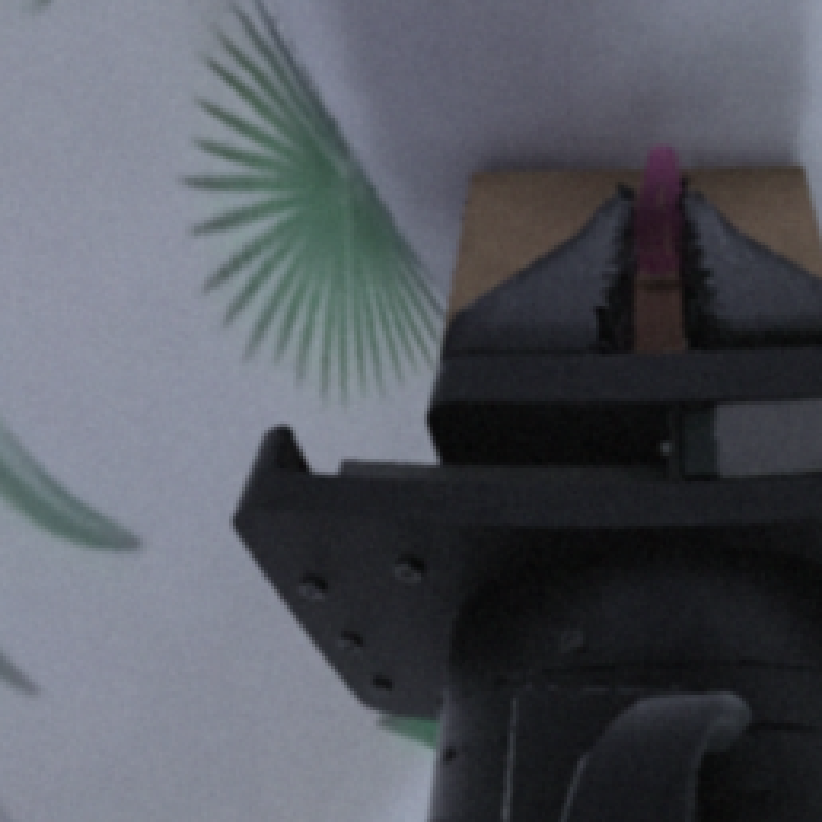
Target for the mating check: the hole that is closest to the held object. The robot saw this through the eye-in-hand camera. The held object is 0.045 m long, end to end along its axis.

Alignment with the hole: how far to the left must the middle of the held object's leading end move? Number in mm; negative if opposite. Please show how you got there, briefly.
Leading end at [656, 273], hole at [656, 286]
Gap along the axis ≈ 2.0 mm
Pushed straight in, it lands at [656, 279]
Its miss has a component of 0.5 px to the right
Scale that way ≈ 4.3 px/mm
Offset = 0.5 / 4.3 = 0.1 mm
Answer: 0.1
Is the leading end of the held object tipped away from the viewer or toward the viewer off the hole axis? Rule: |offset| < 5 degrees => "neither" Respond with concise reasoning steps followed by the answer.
If it were straight, the held object would be seen about 41° from end-on
It's seen about 31° from end-on
Its rear end leans 41 - 31 = 10° toward the viewer, so its leading end points away from the viewer
Answer: Away
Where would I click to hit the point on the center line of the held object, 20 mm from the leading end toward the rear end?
[659, 225]
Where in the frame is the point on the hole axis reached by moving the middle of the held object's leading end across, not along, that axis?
[656, 280]
